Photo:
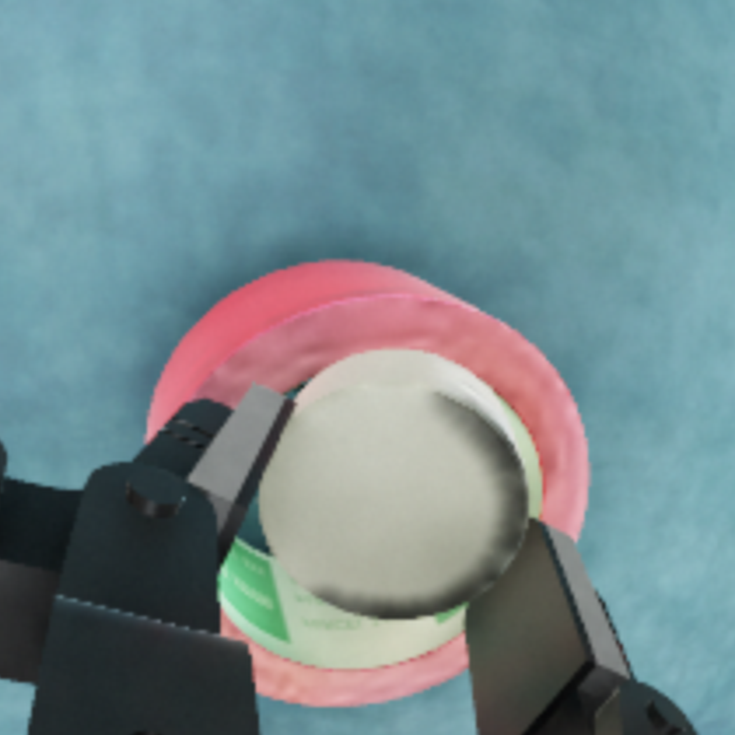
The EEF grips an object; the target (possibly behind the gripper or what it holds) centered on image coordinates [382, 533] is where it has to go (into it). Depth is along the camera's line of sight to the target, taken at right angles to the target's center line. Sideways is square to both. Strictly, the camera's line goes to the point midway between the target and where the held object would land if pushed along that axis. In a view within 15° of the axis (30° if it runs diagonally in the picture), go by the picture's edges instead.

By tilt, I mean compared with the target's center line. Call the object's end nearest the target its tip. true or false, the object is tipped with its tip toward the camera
false

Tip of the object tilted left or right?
Right

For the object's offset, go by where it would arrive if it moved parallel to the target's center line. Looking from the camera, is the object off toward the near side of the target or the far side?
Near side

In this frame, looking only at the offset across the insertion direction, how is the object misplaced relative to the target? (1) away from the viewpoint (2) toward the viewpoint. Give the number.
2

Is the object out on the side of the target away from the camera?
No
